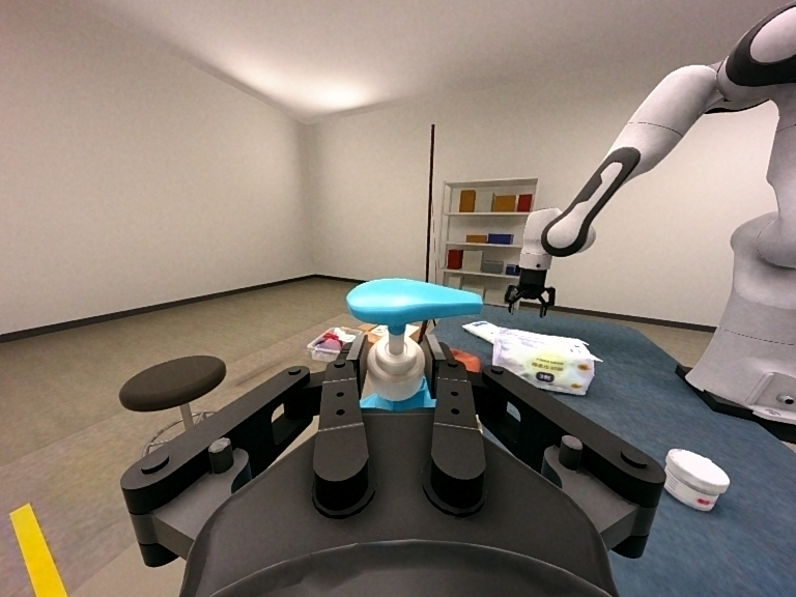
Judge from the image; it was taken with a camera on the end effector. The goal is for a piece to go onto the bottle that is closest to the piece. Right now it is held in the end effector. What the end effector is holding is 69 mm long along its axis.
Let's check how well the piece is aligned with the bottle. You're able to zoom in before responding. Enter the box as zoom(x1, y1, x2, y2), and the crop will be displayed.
zoom(250, 270, 500, 520)
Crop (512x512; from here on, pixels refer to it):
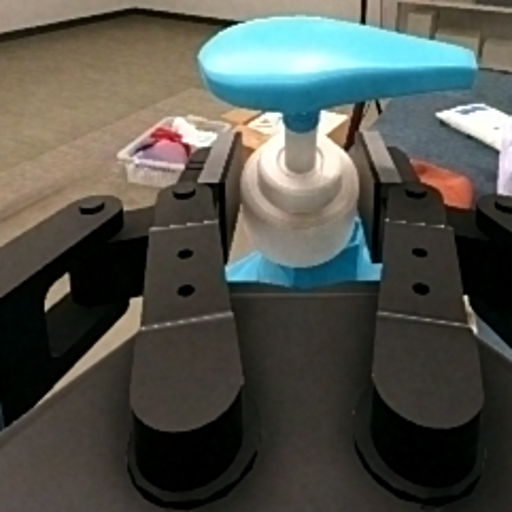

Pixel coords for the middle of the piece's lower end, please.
(299, 213)

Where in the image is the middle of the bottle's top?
(322, 225)

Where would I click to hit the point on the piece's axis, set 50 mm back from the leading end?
(301, 100)

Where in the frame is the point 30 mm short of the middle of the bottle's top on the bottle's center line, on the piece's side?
(326, 147)

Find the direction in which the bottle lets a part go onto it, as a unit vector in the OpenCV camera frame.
[-0.03, 0.96, 0.27]

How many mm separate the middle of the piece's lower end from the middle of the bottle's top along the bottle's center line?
13.4 mm

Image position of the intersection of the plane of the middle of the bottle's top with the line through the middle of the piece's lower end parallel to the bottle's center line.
(298, 249)

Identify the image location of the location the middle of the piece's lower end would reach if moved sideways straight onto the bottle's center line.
(324, 191)

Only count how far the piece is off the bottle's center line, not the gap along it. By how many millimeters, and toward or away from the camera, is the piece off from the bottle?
14.0 mm toward the camera.

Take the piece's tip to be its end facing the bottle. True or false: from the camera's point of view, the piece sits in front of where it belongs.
True

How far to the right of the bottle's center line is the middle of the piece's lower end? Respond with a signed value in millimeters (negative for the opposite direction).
-7.9

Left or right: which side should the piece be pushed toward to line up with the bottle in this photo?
right

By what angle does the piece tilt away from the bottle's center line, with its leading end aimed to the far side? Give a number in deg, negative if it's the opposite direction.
24
